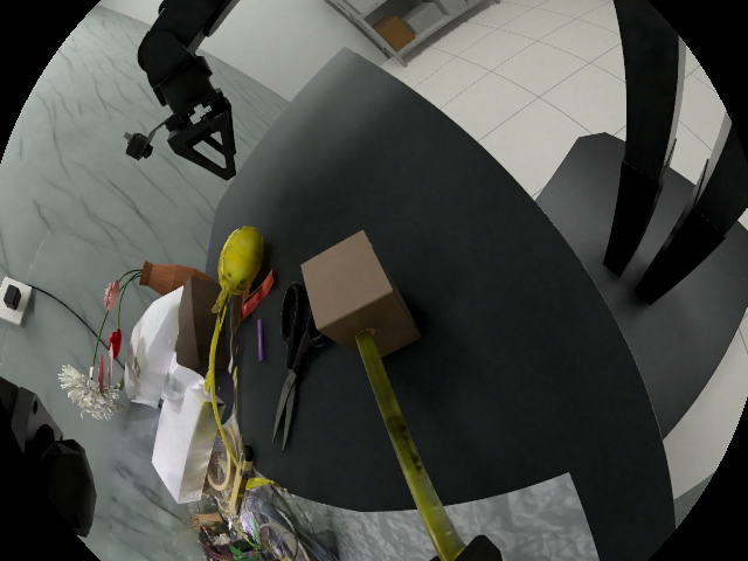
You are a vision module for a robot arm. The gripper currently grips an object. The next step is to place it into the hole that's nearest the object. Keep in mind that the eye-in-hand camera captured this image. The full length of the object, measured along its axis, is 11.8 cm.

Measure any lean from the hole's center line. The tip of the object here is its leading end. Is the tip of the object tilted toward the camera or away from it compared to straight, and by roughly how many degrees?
Away from the camera, 8°

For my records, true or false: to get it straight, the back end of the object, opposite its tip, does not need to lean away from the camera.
False

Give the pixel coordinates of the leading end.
[362, 333]

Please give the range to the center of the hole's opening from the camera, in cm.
13.3 cm

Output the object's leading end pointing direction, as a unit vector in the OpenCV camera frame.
[-0.31, -0.66, 0.68]

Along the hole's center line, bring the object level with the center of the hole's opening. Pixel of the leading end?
[360, 327]

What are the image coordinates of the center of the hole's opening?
[365, 333]

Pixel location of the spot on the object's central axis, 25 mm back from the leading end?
[380, 380]

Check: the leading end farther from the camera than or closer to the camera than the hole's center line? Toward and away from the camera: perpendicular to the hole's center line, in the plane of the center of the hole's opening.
closer

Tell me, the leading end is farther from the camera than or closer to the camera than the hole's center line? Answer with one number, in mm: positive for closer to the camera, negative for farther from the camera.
8.5
